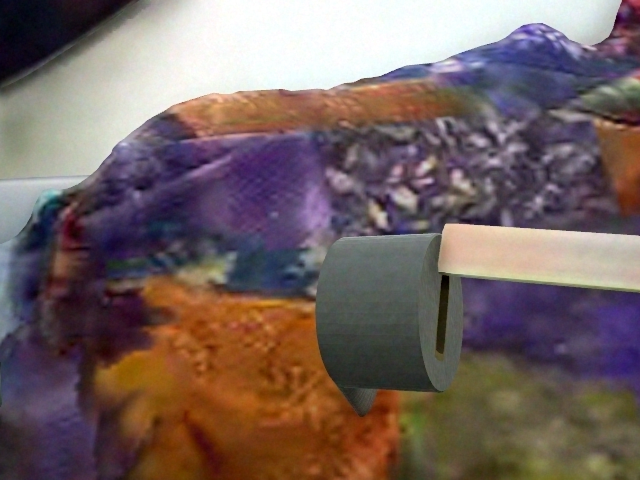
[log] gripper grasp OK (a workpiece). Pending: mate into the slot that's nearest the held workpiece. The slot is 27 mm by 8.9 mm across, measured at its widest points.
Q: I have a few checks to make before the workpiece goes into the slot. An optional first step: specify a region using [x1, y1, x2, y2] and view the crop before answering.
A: [260, 90, 640, 470]
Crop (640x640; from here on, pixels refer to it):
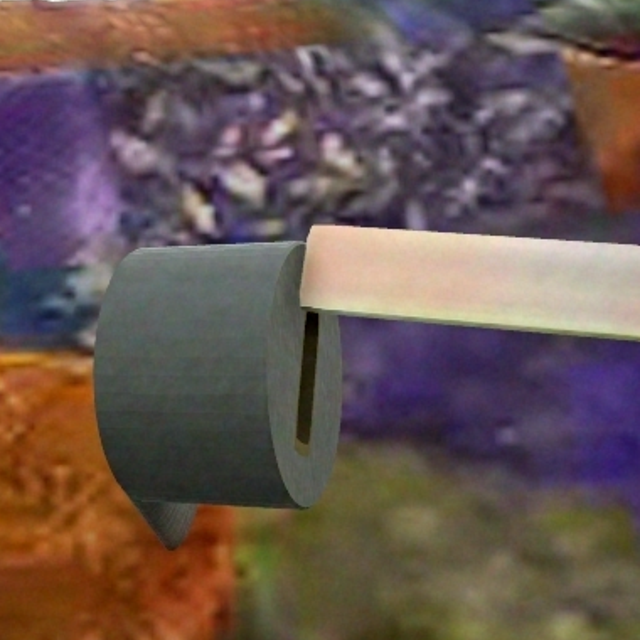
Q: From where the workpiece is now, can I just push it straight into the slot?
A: Not yet. Swing the workpiece's rear end 6° toward the top of the picture and 9° nearer to the camera, pivoting on its leading end. Twist it 20° anticlockwise, as seen from its rear end. Shift the workpiece 20 mm toward the bottom of the picture and 6 mm further from the camera. Then slide it straight in.
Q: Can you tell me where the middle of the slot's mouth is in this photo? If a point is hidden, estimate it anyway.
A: (308,374)
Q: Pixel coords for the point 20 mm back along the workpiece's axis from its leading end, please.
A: (412,274)
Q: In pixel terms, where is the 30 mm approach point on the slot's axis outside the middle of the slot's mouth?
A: (471,375)
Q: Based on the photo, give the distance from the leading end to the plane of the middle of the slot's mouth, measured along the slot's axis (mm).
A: 1
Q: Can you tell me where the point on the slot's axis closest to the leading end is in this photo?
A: (313,374)
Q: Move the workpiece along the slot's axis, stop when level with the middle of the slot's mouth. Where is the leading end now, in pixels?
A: (296,266)
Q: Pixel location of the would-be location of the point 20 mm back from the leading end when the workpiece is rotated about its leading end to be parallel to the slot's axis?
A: (410,262)
